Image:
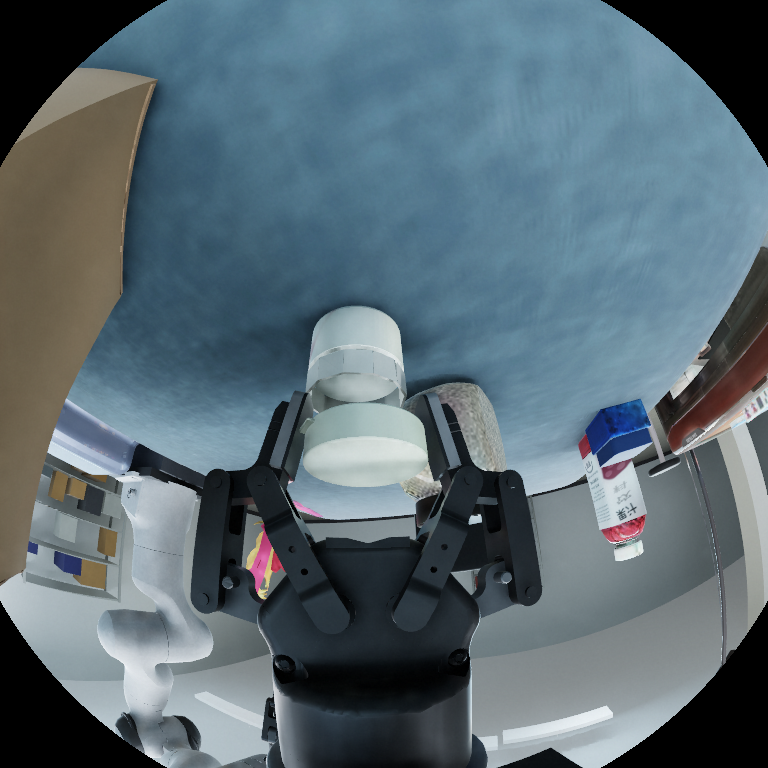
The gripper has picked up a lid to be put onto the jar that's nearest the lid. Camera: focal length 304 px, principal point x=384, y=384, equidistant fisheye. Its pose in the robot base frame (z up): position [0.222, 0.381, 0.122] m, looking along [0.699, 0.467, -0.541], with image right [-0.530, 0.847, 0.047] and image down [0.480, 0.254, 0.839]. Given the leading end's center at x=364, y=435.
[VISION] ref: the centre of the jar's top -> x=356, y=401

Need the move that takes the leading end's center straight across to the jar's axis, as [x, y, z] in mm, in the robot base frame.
[8.8, 0.1, 0.0]
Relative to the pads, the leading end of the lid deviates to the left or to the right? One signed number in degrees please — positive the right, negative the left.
-0.2
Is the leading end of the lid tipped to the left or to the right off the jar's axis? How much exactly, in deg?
right, 0.2°
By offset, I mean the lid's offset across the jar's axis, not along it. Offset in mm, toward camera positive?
7.8 mm
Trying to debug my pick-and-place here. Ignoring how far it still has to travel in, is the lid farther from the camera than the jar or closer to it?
Closer
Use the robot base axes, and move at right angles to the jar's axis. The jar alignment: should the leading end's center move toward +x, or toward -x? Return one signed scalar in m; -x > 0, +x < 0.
-0.0088
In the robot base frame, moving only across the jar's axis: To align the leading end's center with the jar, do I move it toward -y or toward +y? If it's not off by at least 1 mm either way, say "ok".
ok
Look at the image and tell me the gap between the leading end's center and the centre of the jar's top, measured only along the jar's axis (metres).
0.0222 m
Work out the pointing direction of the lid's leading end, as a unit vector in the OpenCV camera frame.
[-0.05, -0.79, 0.61]
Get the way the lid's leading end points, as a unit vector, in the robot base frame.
[0.08, 0.05, -1.00]
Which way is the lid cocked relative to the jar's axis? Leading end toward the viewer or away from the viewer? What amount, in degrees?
away, 5.1°
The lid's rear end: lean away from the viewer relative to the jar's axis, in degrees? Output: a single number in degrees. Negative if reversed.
-5.1
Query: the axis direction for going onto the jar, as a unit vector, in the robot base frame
[0.00, 0.00, -1.00]
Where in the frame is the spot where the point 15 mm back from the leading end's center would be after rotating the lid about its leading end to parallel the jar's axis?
x=365, y=466
